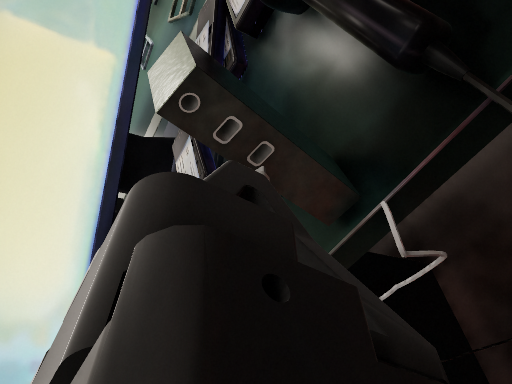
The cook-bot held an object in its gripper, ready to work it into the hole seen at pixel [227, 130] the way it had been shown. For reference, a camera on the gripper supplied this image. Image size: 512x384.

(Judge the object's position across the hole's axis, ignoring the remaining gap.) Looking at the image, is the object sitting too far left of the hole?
No

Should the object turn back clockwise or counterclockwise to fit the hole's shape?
counterclockwise

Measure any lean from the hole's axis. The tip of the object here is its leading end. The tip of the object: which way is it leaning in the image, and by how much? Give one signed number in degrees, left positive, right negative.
-14°

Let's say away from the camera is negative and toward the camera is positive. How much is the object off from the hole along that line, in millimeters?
-6.8 mm

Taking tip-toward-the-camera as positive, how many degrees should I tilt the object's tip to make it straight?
10 degrees
